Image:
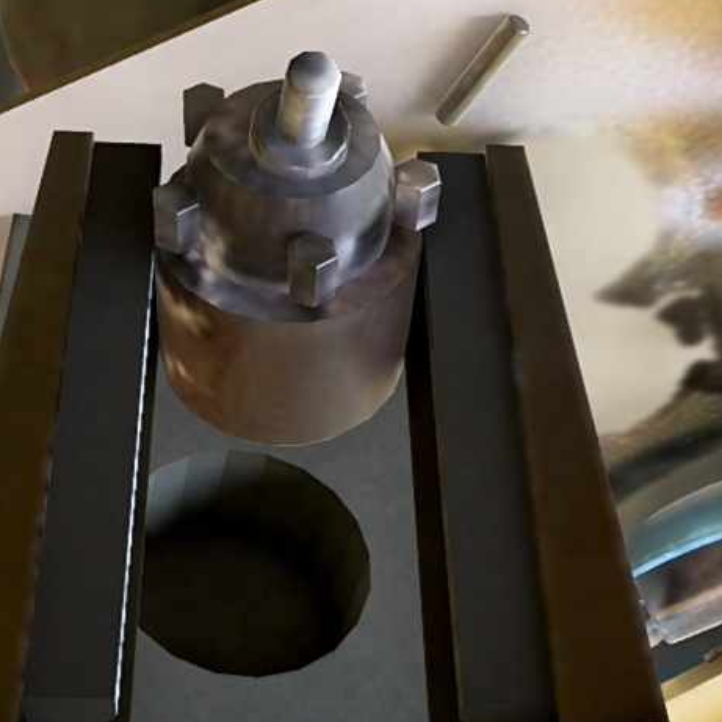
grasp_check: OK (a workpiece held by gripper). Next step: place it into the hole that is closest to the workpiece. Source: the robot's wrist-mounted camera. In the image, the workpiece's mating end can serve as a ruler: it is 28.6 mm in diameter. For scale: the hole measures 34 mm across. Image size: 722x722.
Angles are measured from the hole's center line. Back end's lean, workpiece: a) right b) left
b
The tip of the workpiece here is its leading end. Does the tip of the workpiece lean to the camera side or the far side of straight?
It leans to the far side, by 2°.
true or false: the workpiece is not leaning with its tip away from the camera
false
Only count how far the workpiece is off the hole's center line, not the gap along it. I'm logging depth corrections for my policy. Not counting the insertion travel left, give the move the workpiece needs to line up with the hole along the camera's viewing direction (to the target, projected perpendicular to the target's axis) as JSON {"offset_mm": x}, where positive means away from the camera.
{"offset_mm": -9.3}
